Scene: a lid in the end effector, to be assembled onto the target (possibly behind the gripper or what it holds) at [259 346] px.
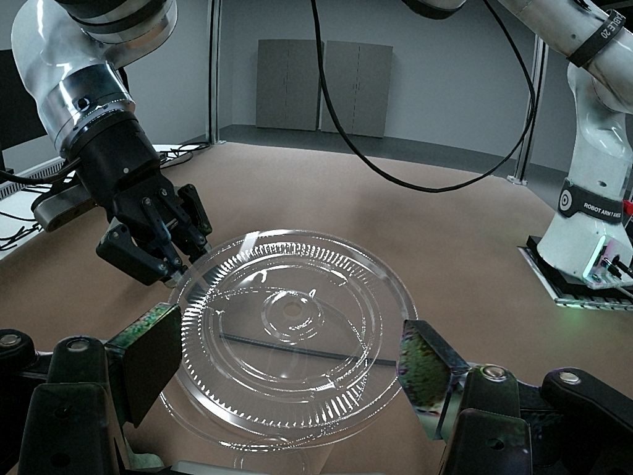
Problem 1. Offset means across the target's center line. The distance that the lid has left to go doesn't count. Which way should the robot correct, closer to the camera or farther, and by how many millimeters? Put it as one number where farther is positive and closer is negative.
+2.8 mm
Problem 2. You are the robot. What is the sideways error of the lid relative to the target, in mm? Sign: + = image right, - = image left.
+14.0 mm
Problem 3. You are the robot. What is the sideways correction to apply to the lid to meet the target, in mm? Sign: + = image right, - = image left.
-14.0 mm
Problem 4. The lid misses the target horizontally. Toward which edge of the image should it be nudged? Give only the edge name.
left
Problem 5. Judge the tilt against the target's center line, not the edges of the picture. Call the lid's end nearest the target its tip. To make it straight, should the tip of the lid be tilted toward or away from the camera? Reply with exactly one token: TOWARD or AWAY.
TOWARD
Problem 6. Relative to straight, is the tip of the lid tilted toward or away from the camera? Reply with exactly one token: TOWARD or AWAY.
AWAY
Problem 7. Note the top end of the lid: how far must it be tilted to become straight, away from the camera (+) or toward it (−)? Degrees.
12°
